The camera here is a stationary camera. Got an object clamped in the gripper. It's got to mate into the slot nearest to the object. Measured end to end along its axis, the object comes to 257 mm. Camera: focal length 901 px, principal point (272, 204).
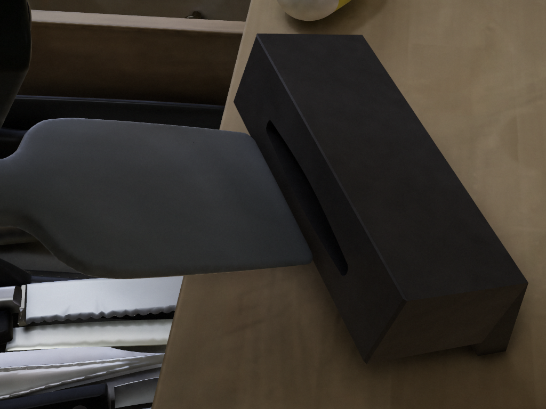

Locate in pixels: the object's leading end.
(282, 194)

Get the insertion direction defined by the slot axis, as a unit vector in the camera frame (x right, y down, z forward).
[0.89, -0.07, 0.46]

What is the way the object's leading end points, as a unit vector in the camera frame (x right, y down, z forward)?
[0.85, -0.01, 0.53]

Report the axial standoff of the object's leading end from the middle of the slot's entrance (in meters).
0.0027

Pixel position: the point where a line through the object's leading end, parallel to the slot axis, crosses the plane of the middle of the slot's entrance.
(290, 193)

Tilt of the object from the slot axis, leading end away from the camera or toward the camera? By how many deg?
5° away

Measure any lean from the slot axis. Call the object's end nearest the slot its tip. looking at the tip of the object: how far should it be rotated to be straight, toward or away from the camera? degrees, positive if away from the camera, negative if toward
-5°

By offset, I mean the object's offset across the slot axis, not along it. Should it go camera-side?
Yes.

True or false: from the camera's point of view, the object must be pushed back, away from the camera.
False
